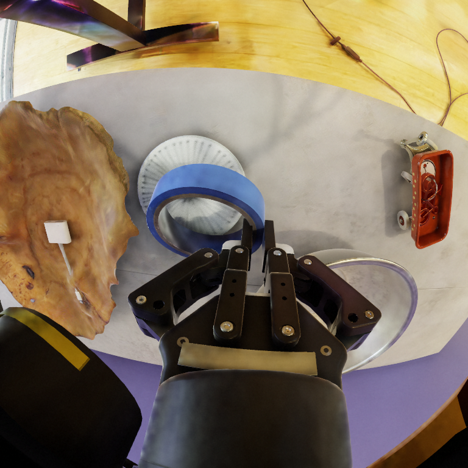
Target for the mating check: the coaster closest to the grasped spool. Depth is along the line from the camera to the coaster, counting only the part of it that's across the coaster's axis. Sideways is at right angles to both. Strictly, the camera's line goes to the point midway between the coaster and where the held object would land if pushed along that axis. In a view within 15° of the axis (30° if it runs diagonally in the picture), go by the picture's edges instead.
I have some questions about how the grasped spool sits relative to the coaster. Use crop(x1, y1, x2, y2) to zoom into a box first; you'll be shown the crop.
crop(110, 30, 390, 310)
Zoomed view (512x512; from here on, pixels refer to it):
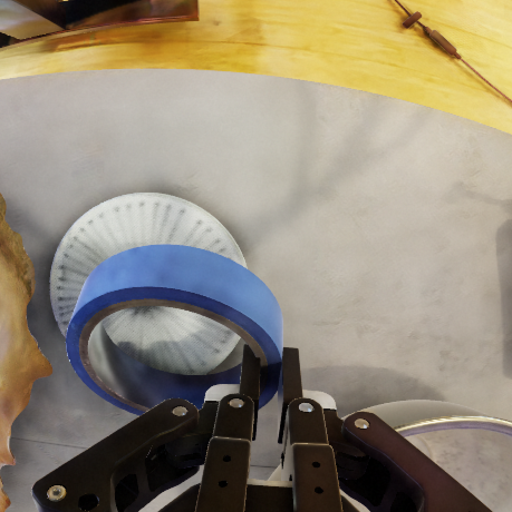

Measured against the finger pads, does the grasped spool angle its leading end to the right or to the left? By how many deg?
0°

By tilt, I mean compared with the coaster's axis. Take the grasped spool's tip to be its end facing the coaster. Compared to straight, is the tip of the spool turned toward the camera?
Yes

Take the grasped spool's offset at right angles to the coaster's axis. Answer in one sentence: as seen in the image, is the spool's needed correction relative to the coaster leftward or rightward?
Its needed correction is leftward.

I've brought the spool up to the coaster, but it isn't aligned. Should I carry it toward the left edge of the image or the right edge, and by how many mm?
The left edge, 20.3 mm

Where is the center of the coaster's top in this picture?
[145, 298]

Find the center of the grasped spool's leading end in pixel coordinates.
[179, 326]

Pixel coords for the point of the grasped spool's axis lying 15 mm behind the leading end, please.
[173, 352]

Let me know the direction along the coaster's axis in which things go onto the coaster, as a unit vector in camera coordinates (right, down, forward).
[0.03, -0.48, 0.88]

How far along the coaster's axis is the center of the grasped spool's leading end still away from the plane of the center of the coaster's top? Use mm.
21.8 mm

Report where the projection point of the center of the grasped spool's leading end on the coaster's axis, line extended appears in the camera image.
[136, 313]

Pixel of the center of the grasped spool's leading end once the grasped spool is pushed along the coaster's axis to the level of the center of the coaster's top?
[184, 310]
